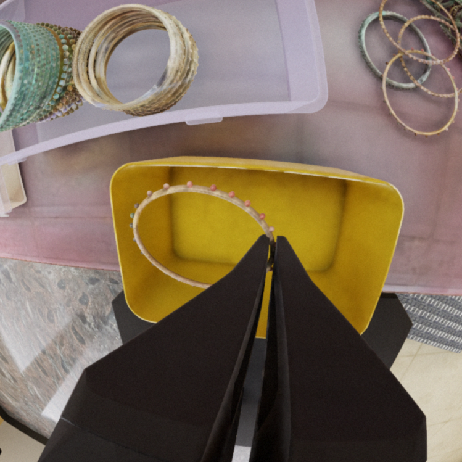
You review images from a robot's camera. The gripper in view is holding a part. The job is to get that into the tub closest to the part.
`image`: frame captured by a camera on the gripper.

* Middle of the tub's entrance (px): x=251, y=264
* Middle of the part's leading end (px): x=202, y=243
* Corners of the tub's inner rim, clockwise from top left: x=110, y=165, x=406, y=188, x=358, y=342, x=129, y=315
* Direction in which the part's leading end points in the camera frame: [0.25, -0.72, 0.64]
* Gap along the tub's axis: 11.3 mm
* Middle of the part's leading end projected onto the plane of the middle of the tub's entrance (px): x=208, y=233
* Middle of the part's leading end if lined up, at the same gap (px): x=249, y=277

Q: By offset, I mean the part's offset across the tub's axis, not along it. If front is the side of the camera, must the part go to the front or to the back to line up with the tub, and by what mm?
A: To the back, 8.4 mm.

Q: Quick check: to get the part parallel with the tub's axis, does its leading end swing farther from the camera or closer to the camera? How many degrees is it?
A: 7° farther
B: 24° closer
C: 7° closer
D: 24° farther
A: D

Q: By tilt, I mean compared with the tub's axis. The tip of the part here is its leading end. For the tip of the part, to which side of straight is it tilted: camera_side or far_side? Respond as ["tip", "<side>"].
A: ["tip", "camera_side"]
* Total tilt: 24°
